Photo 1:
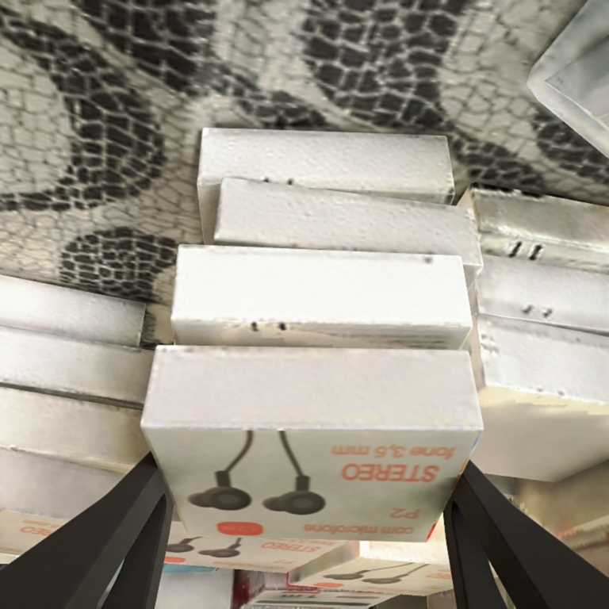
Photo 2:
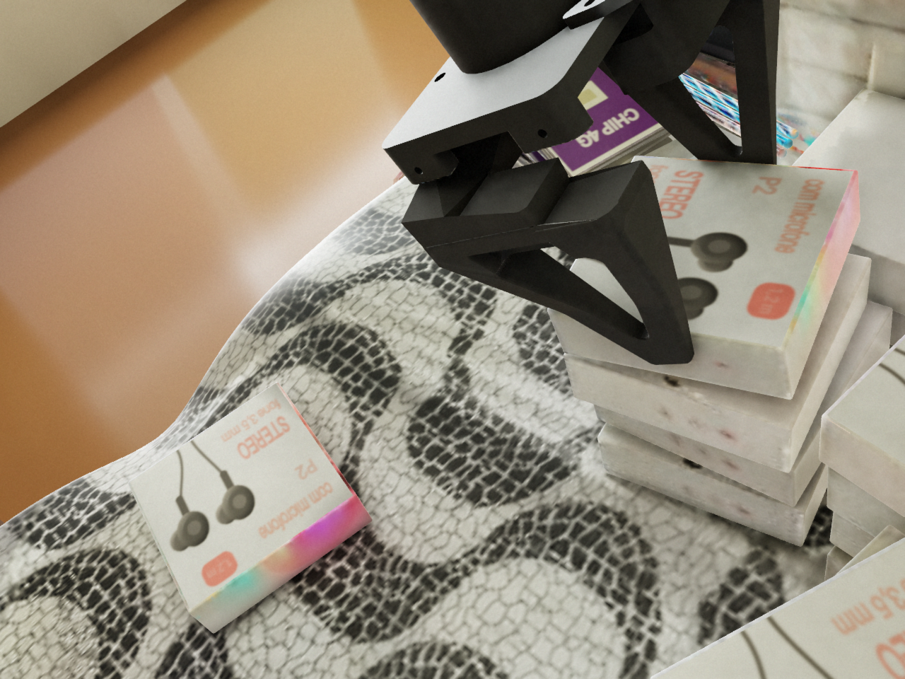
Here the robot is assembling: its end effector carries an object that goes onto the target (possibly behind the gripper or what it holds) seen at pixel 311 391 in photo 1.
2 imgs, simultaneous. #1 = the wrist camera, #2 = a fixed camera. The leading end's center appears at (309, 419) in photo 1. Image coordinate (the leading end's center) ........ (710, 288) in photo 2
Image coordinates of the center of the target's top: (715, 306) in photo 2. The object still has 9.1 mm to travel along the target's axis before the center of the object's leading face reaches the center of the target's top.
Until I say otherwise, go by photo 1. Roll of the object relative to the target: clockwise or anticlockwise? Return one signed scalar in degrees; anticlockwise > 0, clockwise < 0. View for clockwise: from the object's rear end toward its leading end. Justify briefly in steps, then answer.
Across its leading end, its midline runs from (178, 416) to (441, 422)
Matched to the target, that would run from (177, 412) to (440, 425)
So it's rolled about 3° anticlockwise
So: 3
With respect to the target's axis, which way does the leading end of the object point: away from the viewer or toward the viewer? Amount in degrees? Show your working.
If it were straight, the object would be seen about 68° from end-on
It's seen about 62° from end-on
Its rear end leans 68 - 62 = 6° toward the viewer, so its leading end points away from the viewer
So: 6° away
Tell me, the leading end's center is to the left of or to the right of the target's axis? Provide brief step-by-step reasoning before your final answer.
Leading end at (309, 419), target at (311, 391)
Gap along the axis ≈ 9.1 mm
Pushed straight on, it lands at (309, 390)
Its miss has a component of 2.2 px to the left
Scale that way ≈ 3.42 px/mm
Offset = 2.2 / 3.42 = 0.6 mm
So: Left
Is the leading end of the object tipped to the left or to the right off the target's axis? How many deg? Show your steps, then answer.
Leading end at (309, 419)
20 mm back along its center line: (308, 487)
If it were straight, that would be at (309, 489)
The difference has a component of 1.4 px to the left
At about 3.77 px/mm, that's 1.4 / 3.77 = 0.4 mm
Its rear end leans asin(0.4 / 20) = 1° that way, so its leading end points to the right
So: 1° right
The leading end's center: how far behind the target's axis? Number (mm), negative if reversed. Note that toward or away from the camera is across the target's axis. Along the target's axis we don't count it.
-1.0
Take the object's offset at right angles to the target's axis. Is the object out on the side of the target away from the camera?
No
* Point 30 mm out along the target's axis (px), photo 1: (311, 494)
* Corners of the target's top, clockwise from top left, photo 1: (169, 319), (472, 329), (409, 441), (196, 435)
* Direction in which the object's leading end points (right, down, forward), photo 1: [0.02, -0.78, 0.62]
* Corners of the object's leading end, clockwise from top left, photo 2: (647, 201), (861, 220), (792, 401), (562, 355)
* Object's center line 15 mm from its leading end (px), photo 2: (703, 256)
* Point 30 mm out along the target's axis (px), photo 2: (711, 242)
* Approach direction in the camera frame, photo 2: [0.25, 0.64, 0.73]
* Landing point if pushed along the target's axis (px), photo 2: (711, 307)
